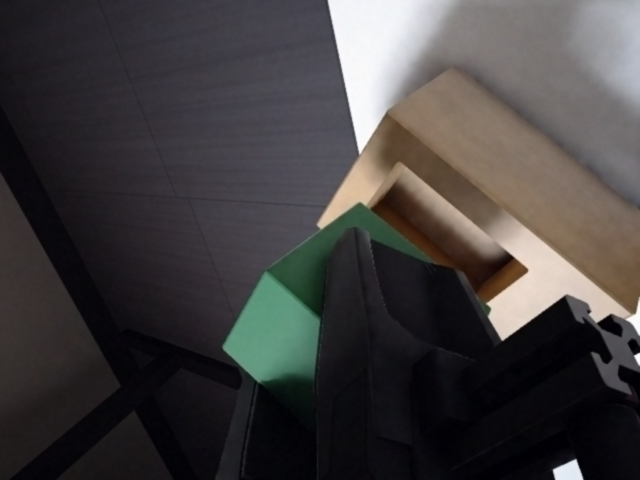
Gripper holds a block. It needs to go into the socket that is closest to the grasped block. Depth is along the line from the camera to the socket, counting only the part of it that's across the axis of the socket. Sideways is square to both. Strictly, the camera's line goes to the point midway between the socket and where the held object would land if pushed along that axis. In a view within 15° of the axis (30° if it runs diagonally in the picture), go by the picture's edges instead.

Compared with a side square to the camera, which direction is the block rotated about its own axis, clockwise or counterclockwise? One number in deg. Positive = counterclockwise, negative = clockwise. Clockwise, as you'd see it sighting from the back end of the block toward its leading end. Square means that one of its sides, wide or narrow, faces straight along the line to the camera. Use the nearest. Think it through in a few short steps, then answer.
Across its leading end, its midline runs from (335, 236) to (458, 339)
Square to the camera, that would run from (335, 237) to (458, 339)
So it's rolled about 0°
Answer: 0
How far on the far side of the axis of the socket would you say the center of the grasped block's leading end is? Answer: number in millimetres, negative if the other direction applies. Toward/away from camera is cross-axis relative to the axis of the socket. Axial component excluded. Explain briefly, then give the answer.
Leading end at (395, 286), socket at (430, 247)
Gap along the axis ≈ 25.2 mm
Pushed straight in, it lands at (436, 236)
Its miss has a component of 12.7 px towards the camera
Scale that way ≈ 2.8 px/mm
Offset = 12.7 / 2.8 = 4.5 mm
Answer: -4.5
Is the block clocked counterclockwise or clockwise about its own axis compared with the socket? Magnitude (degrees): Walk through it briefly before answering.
Across its leading end, its midline runs from (335, 236) to (458, 339)
Matched to the socket, that would run from (337, 234) to (455, 341)
So it's rolled about 3° counterclockwise
Answer: 3 degrees counterclockwise
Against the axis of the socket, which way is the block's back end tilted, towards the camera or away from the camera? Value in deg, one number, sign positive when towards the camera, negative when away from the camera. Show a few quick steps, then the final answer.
Leading end at (395, 286)
10 mm back along its center line: (378, 307)
If it were straight, that would be at (375, 311)
The difference has a component of 4.6 px towards the camera
At about 2.89 px/mm, that's 4.6 / 2.89 = 1.6 mm
Its back end leans asin(1.6 / 10) = 9° that way, so its leading end points away from the camera
Answer: 9
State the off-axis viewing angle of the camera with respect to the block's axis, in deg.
37
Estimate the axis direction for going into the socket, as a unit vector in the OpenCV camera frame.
[0.56, -0.49, 0.67]
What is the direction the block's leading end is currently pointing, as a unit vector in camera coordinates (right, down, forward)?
[0.50, -0.38, 0.78]
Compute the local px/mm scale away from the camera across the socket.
2.7
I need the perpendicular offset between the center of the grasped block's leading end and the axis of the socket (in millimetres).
4.6
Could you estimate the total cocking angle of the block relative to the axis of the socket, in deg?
9
